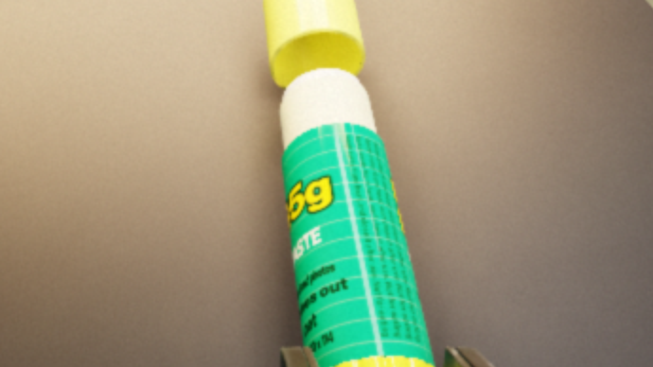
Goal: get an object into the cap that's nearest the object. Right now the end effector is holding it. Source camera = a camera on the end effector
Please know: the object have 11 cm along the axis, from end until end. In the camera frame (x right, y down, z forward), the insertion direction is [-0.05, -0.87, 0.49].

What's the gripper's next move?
Tilt the object's rear end 5° to the far side, pivoting on its leading end. Shift the object 1 mm to the far side. Then guide it straight in.
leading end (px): (322, 97)
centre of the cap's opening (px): (317, 64)
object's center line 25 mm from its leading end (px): (333, 159)
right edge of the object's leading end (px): (362, 89)
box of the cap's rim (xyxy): [274, 33, 361, 92]
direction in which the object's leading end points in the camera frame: [-0.04, -0.82, 0.57]
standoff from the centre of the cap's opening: 14 mm
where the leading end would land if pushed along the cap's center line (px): (316, 63)
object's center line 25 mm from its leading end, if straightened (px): (332, 164)
